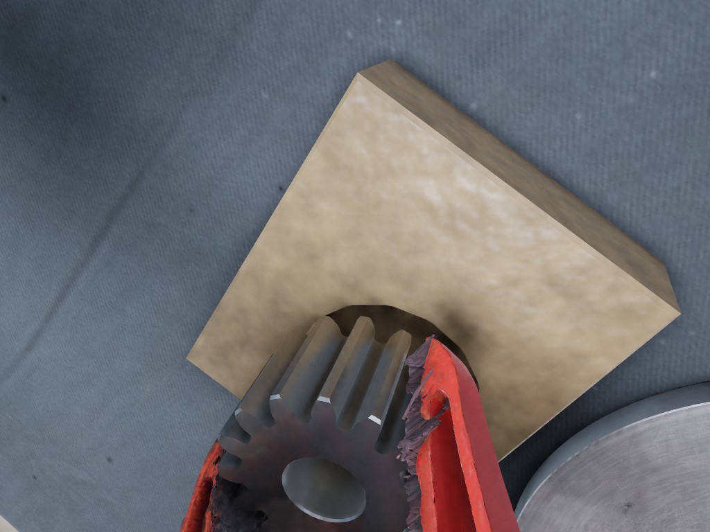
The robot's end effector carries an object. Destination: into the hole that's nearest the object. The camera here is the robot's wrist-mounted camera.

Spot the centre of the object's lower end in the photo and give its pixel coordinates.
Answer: (361, 398)
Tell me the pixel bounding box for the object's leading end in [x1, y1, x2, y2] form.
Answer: [270, 314, 460, 471]
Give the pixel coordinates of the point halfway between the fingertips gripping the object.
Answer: (345, 414)
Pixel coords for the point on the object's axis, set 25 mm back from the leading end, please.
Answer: (324, 489)
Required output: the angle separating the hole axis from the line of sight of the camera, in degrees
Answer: 39°
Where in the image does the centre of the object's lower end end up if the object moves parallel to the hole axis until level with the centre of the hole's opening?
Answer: (374, 372)
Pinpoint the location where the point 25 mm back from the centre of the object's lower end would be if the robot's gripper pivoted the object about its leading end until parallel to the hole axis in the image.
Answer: (318, 482)
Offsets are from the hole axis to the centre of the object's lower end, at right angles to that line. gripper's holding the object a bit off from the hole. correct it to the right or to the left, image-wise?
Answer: to the right
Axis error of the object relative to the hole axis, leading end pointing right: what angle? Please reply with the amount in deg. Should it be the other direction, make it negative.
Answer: -3
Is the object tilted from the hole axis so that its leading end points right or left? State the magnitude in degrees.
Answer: Left, 3°
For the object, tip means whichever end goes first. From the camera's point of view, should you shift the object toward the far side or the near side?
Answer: The far side
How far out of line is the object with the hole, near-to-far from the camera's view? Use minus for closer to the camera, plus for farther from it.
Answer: -3.2 mm
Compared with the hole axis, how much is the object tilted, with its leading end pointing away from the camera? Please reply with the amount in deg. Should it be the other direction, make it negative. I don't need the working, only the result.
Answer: -2
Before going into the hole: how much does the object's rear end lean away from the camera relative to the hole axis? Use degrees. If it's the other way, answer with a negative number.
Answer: 2
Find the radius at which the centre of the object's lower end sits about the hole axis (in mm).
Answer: 4.6 mm
